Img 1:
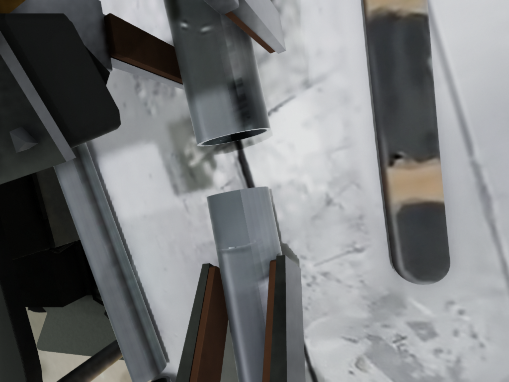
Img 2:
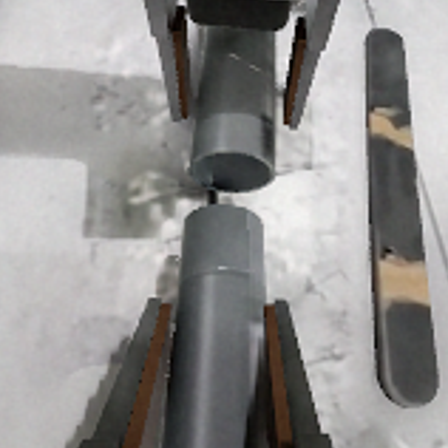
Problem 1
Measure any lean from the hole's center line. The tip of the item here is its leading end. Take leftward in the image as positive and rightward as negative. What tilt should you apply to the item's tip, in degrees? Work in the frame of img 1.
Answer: 4°
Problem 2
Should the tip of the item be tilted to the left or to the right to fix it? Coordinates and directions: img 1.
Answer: The tip should be tilted to the left.
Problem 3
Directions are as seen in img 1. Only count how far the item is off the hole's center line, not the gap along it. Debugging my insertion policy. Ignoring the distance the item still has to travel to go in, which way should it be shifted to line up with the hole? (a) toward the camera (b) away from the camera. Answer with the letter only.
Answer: b
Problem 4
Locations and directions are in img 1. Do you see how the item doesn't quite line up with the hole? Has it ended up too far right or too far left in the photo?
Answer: It's ended up too far left.
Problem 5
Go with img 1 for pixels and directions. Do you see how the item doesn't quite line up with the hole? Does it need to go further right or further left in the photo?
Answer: It needs to go further right.
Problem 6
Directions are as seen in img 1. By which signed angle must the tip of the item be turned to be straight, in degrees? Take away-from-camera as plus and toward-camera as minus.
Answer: -8°
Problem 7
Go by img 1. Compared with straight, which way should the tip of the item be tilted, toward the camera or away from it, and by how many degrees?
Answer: Toward the camera, 8°
